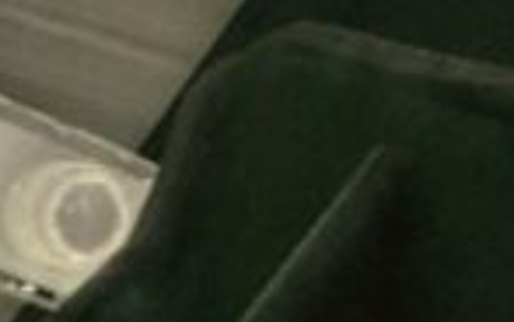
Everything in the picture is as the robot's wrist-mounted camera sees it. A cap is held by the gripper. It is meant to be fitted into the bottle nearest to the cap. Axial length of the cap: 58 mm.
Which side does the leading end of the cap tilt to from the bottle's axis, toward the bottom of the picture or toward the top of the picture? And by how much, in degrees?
Unclear from this view: somewhere between 26° up and 11° down. A closer look or another angle would help.
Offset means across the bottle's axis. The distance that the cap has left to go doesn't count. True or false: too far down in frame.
False
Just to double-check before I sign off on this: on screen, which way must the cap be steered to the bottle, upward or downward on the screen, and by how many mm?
Downward, 3.1 mm
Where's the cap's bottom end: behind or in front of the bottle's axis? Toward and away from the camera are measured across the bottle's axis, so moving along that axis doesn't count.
behind
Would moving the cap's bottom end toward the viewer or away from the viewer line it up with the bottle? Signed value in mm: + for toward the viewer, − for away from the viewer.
+4.0
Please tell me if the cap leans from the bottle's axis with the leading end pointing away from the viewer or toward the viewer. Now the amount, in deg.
Can't tell exactly from this view: somewhere between 28° toward and 12° away. I'd look again from closer, or from another side.
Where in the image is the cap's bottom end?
[130, 192]
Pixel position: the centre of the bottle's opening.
[88, 216]
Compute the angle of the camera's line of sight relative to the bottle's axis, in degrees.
21°
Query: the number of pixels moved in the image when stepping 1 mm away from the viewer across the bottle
8.5
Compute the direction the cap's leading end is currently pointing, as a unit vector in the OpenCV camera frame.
[-0.55, 0.09, 0.83]
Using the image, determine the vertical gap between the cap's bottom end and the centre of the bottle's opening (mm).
1.5 mm
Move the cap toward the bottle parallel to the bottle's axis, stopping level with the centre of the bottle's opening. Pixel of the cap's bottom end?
[125, 192]
